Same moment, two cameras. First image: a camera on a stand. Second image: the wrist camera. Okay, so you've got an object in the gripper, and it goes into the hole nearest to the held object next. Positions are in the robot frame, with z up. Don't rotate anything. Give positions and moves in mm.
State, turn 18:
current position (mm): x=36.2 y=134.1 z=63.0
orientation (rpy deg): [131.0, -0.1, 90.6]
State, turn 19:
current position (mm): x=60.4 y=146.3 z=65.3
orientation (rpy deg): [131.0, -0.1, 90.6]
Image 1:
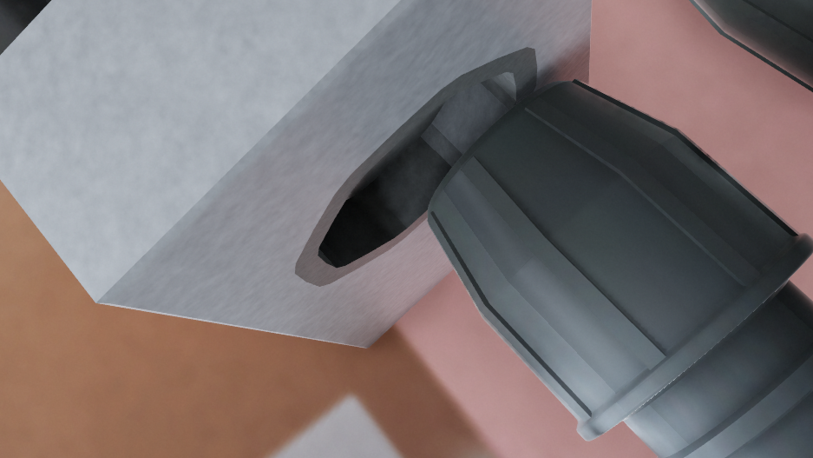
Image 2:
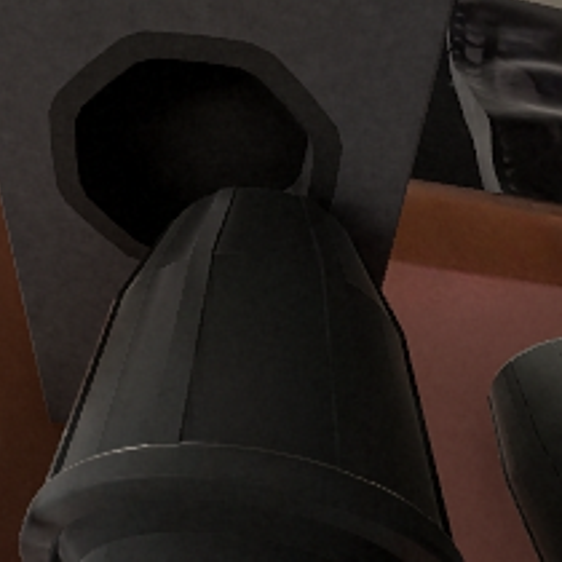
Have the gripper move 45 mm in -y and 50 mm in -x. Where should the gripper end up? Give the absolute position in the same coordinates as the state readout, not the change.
x=10.4 y=101.3 z=65.3
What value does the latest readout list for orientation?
[131.0, -0.1, 90.6]
